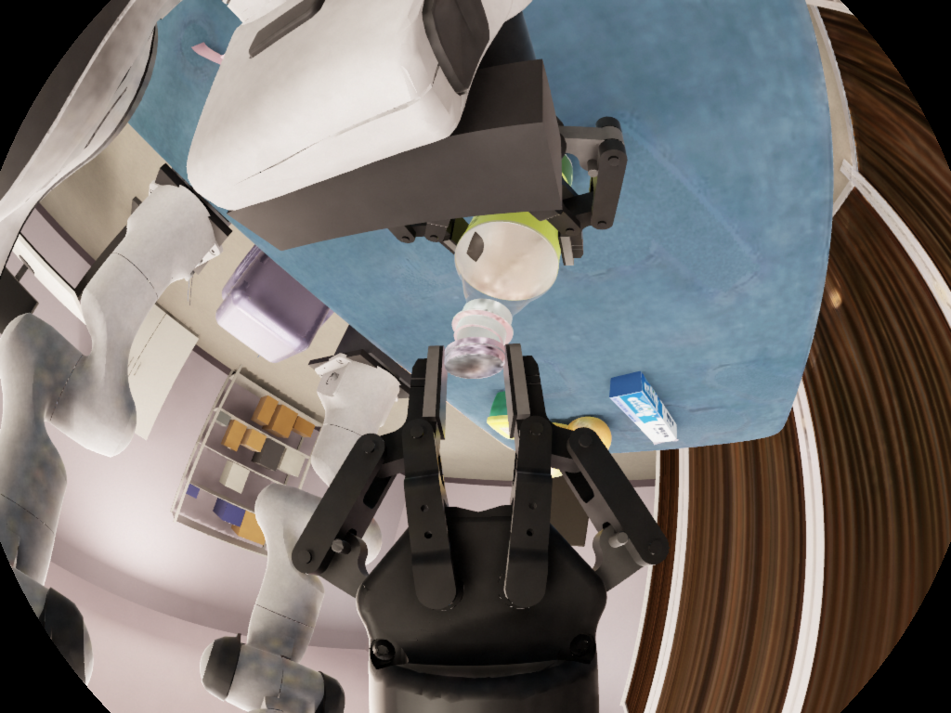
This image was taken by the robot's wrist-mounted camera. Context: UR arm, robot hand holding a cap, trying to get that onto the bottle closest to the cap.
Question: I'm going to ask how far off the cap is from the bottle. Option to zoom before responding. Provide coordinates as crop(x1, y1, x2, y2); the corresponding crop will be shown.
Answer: crop(420, 270, 530, 380)
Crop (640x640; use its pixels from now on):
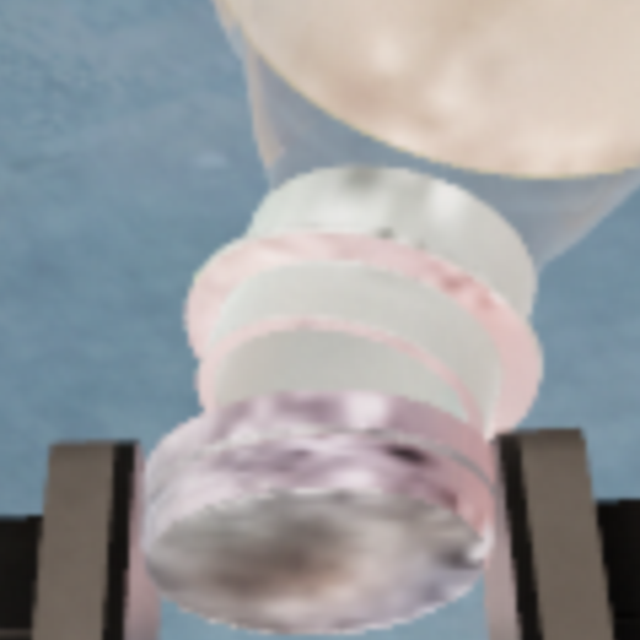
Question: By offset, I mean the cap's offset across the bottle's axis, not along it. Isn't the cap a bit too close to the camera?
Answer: Yes
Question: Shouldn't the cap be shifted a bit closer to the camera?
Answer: No
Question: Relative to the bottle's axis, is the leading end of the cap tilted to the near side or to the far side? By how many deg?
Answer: near side, 3.5°
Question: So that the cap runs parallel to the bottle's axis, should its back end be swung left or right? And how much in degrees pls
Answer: left, 14.8°
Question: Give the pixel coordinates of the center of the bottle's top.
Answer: [338, 413]
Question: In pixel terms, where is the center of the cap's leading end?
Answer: [320, 476]
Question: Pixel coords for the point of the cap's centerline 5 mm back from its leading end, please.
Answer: [322, 533]
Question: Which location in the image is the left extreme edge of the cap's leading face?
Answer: [142, 471]
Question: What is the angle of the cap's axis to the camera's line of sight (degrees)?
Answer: 62.2°
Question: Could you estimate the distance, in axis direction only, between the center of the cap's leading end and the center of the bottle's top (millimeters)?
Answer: 9.0 mm
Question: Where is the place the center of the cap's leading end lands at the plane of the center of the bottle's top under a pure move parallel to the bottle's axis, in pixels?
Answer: [344, 386]
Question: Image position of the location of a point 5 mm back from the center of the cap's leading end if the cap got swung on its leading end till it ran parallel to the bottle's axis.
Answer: [306, 529]
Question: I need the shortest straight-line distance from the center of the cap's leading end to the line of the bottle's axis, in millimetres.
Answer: 3.9 mm
